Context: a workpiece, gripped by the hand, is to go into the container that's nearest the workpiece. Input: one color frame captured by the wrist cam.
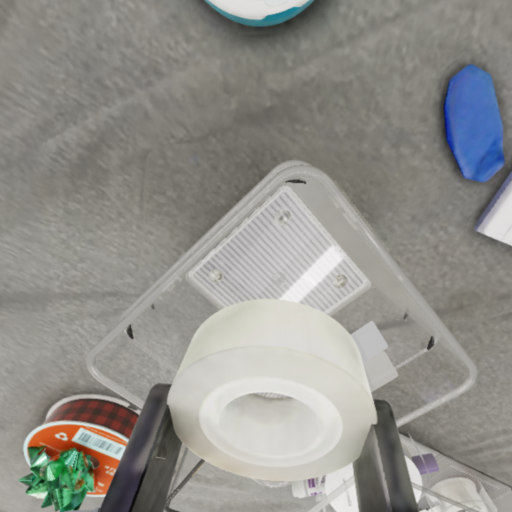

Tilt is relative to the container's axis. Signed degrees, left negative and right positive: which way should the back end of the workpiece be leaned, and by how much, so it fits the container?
+5°

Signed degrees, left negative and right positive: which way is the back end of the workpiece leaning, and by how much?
-5°

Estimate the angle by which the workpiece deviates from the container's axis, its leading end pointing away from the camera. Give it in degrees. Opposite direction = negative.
-4

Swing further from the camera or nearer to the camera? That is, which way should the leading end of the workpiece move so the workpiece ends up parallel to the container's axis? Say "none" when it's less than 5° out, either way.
none

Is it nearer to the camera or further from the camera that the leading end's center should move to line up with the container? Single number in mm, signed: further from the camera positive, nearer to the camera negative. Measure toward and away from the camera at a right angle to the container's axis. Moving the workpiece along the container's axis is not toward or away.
7.5

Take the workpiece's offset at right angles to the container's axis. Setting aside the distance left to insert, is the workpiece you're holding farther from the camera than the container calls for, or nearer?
Nearer
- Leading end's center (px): [273, 369]
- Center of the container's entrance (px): [284, 373]
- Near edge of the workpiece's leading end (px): [268, 297]
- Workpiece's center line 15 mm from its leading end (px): [269, 413]
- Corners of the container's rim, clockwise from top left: [82, 367], [305, 160], [479, 380], [274, 489]
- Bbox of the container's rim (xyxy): [82, 160, 479, 489]
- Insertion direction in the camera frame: [-0.01, -0.42, 0.91]
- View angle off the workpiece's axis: 48°
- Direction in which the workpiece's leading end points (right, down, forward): [0.07, -0.48, 0.87]
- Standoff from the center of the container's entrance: 5.5 mm
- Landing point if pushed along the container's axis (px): [273, 357]
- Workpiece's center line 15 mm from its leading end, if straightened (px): [274, 411]
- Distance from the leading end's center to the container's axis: 8.3 mm
